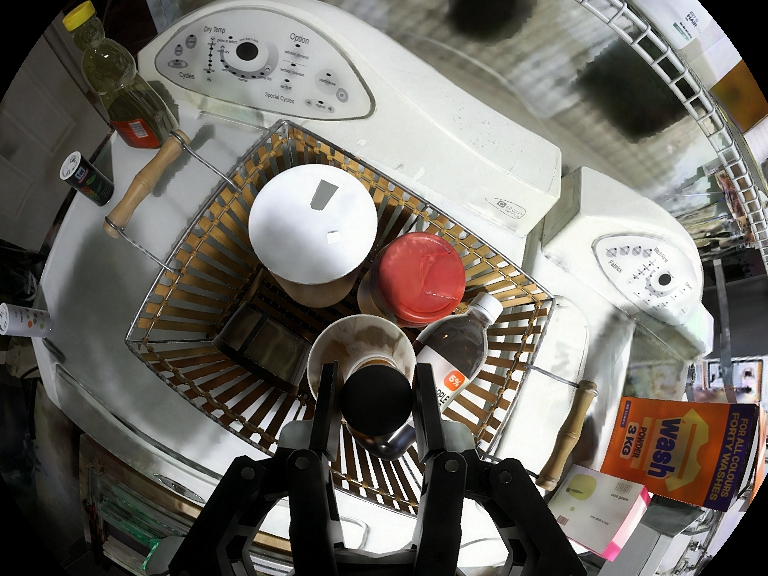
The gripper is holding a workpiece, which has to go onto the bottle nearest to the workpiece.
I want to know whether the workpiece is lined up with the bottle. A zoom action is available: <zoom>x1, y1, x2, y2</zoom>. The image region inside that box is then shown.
<zoom>300, 330, 450, 480</zoom>
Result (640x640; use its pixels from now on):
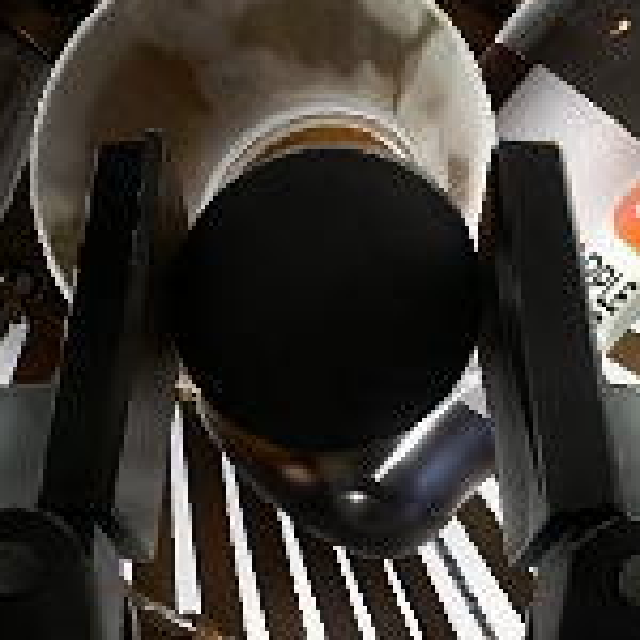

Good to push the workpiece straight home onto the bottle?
No. Swing the workpiece's tail end 13° right and 4° down in the image, pivoting on its leading end. Move the workpiece 0.005 m up in the image. Then guide it straight on.

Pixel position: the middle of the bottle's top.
(327, 232)

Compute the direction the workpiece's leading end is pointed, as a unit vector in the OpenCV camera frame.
[0.01, 0.24, 0.97]

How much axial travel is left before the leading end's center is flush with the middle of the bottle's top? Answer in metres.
Unclear when looking along the axis: about 0.000 to 0.009 m. A look from the side would help.

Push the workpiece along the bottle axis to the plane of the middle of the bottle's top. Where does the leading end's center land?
(323, 276)

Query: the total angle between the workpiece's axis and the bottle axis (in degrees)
14
